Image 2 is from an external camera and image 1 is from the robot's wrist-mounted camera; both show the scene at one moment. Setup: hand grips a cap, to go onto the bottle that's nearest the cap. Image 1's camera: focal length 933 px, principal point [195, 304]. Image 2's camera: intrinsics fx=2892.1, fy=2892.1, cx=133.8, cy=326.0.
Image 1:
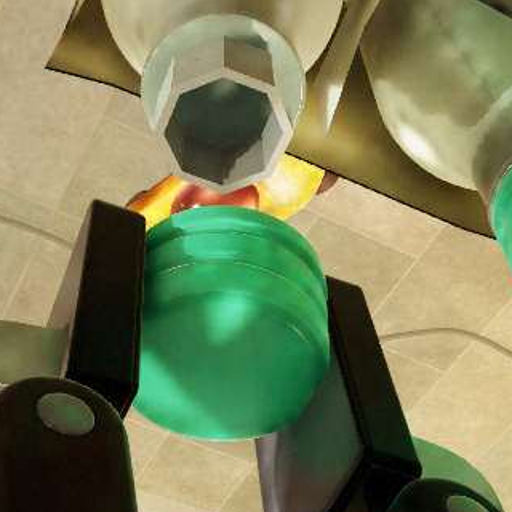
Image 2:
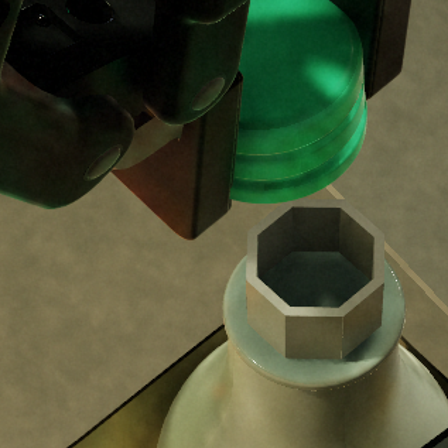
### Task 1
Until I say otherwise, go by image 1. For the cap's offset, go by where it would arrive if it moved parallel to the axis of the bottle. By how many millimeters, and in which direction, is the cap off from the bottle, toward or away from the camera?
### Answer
7 mm away from the camera

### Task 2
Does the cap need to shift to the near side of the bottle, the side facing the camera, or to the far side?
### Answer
near

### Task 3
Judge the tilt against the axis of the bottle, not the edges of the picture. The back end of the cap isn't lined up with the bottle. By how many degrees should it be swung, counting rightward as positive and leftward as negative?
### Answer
+2°

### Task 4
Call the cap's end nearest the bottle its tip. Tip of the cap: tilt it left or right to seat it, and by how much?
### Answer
Left by 2°

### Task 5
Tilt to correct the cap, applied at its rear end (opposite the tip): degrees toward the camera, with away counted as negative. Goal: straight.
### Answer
5°

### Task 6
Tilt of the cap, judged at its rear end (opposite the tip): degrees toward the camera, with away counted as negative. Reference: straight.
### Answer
-5°
